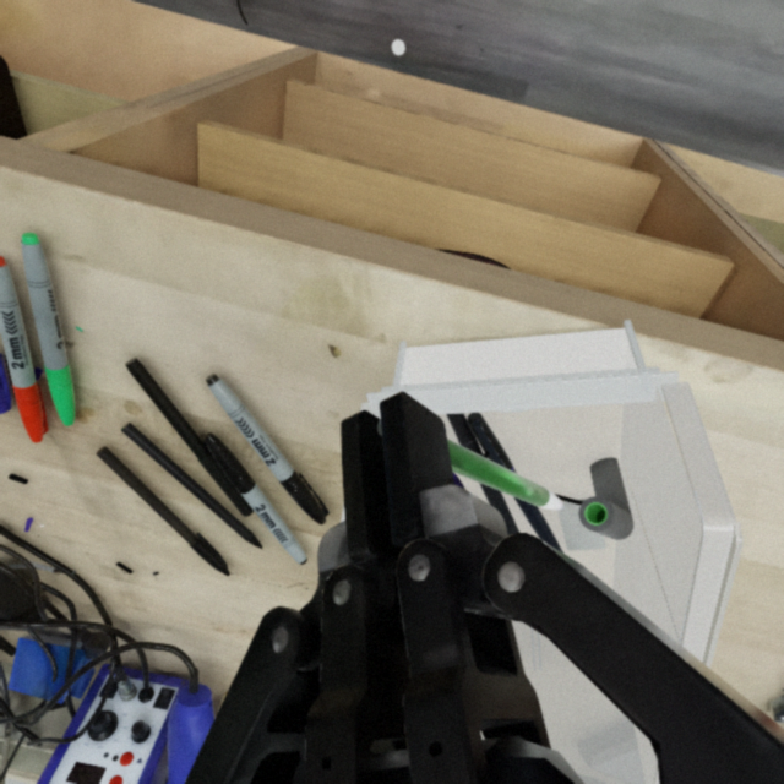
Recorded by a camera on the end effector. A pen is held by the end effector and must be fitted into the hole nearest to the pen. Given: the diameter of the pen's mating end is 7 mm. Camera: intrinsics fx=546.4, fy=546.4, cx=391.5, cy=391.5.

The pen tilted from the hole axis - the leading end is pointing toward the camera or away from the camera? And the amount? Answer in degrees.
Away, 1°

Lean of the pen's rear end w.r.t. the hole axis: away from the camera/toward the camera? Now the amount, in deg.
Toward, 1°

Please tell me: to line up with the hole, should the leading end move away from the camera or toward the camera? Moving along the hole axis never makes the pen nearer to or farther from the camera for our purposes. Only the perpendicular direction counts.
Toward

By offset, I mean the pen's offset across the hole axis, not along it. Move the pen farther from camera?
No

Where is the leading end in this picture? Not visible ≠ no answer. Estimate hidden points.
(562, 507)

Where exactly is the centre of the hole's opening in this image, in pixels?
(595, 513)

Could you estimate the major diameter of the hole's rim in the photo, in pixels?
19 px

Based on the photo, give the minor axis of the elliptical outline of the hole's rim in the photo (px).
18 px

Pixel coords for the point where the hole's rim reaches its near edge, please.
(604, 517)

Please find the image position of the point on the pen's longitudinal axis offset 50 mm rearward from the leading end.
(524, 489)

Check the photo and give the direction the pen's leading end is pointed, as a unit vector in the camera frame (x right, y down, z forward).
[0.55, 0.30, 0.78]

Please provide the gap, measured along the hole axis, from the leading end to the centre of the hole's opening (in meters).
0.0166 m

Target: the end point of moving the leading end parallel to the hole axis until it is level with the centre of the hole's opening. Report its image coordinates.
(574, 511)

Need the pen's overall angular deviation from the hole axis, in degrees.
1°
